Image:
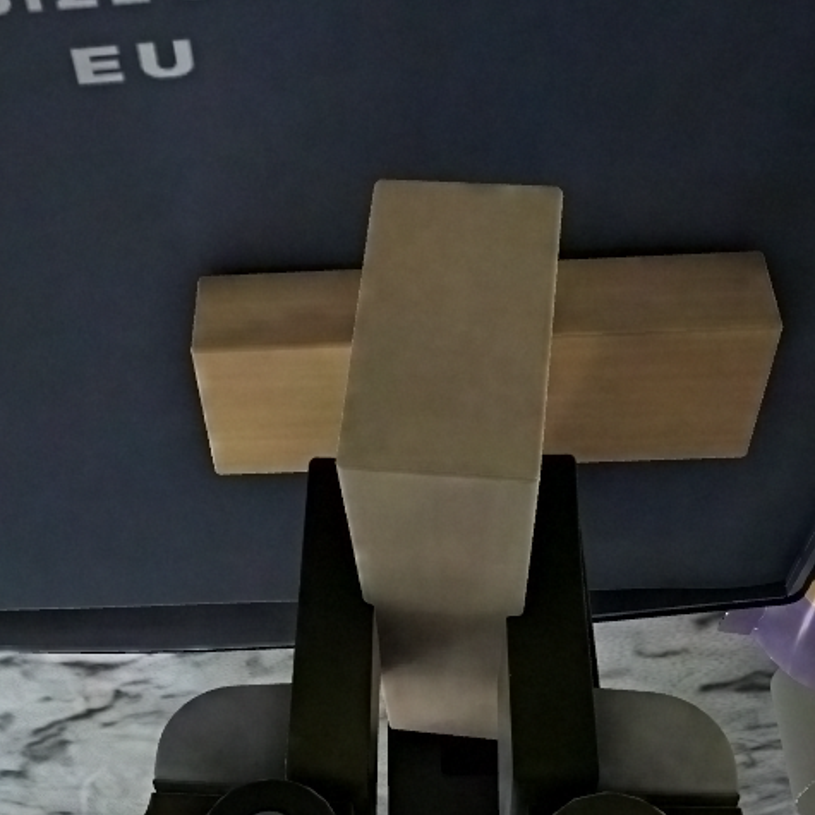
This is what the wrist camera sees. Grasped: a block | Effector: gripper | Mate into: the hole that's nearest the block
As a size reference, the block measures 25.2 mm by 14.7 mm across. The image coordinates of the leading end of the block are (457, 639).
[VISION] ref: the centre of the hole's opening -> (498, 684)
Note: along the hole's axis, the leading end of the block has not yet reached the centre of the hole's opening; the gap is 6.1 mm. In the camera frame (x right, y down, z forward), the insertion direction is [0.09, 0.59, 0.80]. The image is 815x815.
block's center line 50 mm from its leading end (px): (454, 467)
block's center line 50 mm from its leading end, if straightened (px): (457, 353)
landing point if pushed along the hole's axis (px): (457, 665)
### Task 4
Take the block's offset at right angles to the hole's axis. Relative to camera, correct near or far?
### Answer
Near
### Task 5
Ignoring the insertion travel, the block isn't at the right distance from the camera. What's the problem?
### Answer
It's too far from the camera.
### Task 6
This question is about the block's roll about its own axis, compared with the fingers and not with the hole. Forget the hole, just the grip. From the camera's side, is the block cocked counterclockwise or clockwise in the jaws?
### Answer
clockwise
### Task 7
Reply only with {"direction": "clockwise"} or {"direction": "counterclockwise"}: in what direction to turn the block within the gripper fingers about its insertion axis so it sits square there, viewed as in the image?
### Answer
{"direction": "counterclockwise"}
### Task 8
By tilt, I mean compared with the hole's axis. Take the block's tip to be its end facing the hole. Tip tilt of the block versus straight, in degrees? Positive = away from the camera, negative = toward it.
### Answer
+15°
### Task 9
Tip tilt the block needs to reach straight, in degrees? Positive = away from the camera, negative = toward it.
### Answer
-15°
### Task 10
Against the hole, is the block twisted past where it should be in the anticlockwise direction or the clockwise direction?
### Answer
clockwise
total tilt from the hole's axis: 15°
